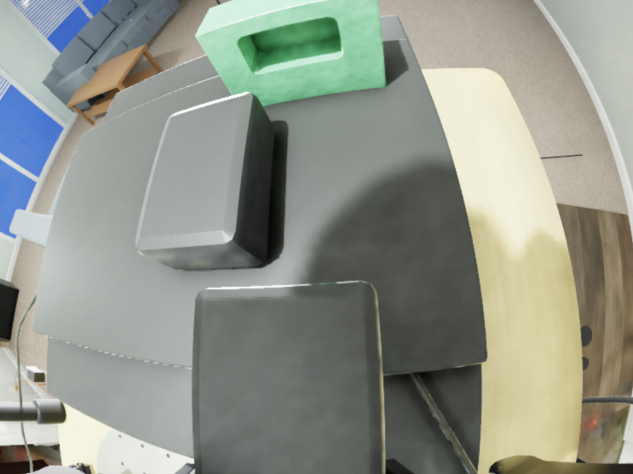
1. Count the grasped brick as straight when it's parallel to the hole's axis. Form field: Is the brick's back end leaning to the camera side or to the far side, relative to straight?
The back end leans 3° to the camera side.

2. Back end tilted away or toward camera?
toward

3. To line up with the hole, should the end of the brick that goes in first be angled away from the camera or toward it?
toward

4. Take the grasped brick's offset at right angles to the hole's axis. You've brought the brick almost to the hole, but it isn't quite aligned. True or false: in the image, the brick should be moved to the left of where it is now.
True

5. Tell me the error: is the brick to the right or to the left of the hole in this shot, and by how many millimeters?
To the right, 3.8 millimeters

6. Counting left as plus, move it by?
3.8 mm
